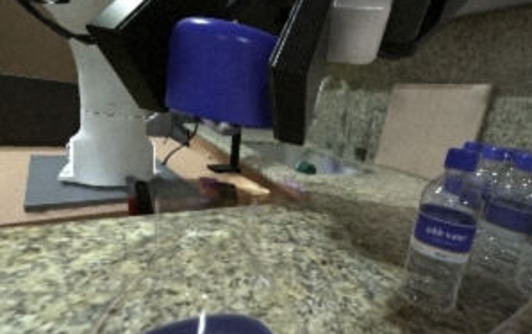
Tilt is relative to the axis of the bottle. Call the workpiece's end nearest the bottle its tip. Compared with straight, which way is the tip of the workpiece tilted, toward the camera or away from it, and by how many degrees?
Away from the camera, 2°
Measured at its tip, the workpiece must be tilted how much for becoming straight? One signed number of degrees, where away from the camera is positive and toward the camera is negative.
-2°
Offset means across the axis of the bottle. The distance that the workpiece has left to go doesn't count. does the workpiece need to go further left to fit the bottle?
yes
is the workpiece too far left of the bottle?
no
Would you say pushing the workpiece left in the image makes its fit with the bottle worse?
No
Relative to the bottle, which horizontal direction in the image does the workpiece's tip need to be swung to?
Right
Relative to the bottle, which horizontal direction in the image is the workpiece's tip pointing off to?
Left
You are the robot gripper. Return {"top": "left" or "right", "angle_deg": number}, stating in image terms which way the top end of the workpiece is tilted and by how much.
{"top": "right", "angle_deg": 3}
